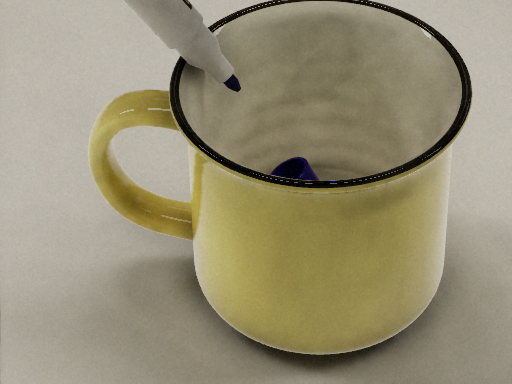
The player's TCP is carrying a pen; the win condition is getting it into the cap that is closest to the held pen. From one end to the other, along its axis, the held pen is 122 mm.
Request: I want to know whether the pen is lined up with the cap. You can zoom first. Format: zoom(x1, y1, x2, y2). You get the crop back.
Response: zoom(140, 0, 370, 230)
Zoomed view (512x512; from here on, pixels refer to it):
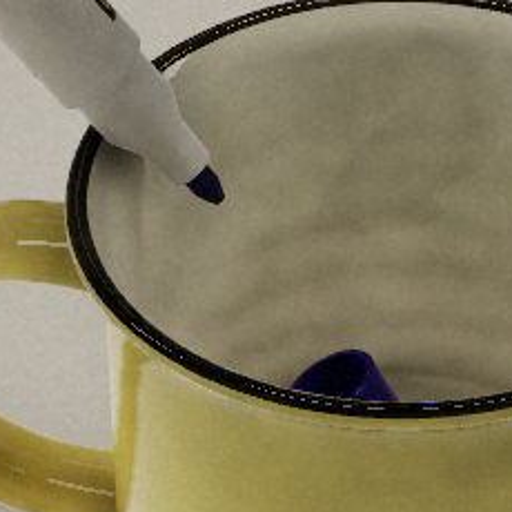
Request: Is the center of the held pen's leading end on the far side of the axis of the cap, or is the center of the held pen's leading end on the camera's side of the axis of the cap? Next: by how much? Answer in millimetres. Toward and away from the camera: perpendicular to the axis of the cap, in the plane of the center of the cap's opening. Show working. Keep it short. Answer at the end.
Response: Leading end at [221, 201], cap at [328, 383]
Gap along the axis ≈ 34.6 mm
Pushed straight in, it lands at [332, 369]
Its miss has a component of 9.1 px away from the camera
Scale that way ≈ 3.24 px/mm
Offset = 9.1 / 3.24 = 2.8 mm
Final answer: 2.8 mm to the far side
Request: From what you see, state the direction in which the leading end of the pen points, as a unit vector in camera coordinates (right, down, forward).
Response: [0.61, 0.63, 0.47]
